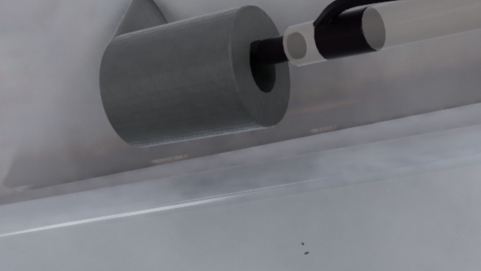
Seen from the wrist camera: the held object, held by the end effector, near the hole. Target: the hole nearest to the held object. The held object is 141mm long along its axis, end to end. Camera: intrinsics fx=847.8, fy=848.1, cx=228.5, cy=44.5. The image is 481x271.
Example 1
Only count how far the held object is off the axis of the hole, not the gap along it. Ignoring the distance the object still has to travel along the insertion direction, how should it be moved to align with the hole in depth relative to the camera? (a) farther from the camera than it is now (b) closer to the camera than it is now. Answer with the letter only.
a
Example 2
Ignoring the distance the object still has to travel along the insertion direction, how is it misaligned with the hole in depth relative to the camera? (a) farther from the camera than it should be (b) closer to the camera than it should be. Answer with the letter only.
b
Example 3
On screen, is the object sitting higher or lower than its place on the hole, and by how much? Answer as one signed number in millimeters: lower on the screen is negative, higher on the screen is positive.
+3.2 mm
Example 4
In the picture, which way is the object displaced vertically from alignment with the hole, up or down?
Up
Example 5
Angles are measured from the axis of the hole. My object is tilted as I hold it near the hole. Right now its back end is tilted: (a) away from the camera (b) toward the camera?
b
